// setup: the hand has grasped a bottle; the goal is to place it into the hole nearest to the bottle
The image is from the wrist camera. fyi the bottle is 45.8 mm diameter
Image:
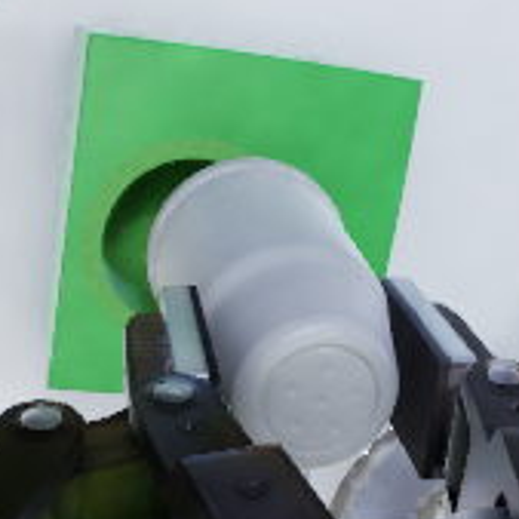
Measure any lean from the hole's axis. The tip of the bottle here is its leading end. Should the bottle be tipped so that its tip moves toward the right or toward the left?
Its tip should move toward the left.
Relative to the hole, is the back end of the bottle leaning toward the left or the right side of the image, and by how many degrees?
Toward the left side, 5 degrees
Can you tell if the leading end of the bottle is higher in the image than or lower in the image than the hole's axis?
higher
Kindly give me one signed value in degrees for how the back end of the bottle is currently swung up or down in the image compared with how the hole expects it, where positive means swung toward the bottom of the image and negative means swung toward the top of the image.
+2°
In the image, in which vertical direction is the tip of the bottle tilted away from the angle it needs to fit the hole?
Up
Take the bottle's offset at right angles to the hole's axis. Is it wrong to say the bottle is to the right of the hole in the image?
No
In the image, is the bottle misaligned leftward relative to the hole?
No
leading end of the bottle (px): [245, 254]
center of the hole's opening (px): [189, 245]
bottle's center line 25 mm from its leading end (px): [266, 293]
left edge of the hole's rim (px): [101, 247]
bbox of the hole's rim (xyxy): [102, 158, 274, 327]
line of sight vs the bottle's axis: 21 deg
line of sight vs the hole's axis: 20 deg
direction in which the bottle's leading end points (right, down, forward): [0.01, -0.33, 0.95]
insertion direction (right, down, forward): [-0.07, -0.30, 0.95]
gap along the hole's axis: 33.3 mm
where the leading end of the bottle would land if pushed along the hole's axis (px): [214, 216]
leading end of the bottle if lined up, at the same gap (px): [217, 286]
